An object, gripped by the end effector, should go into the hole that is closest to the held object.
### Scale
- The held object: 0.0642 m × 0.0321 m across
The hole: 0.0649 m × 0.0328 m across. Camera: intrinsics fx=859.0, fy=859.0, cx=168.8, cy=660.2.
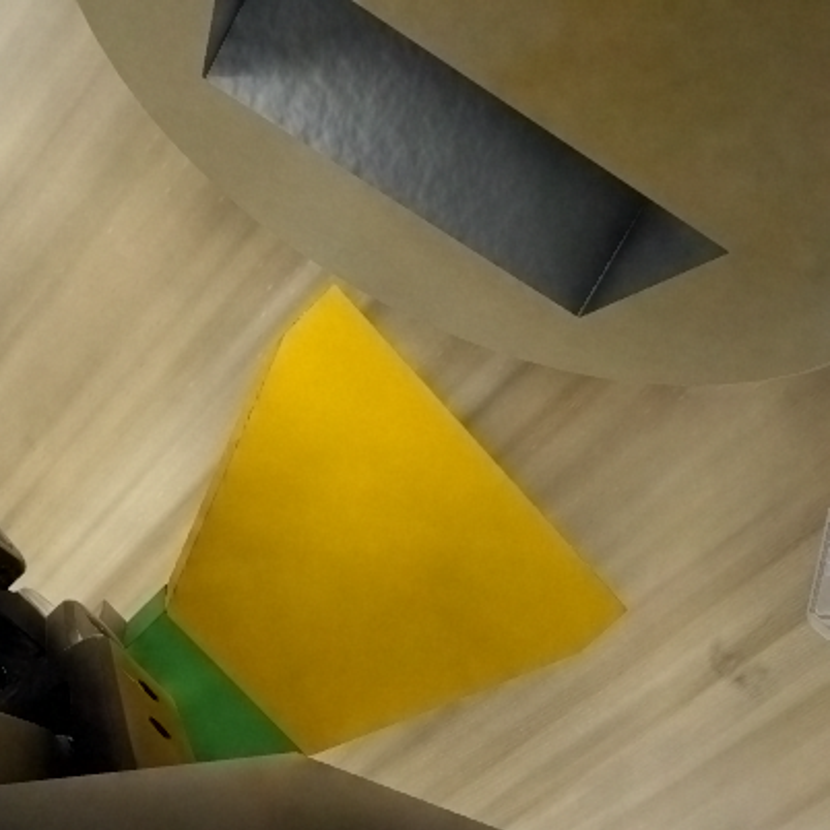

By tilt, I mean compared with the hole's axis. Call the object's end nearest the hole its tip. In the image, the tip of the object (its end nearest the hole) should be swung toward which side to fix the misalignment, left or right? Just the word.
left
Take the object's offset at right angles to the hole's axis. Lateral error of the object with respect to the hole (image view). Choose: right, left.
Right
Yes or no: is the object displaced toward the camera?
No
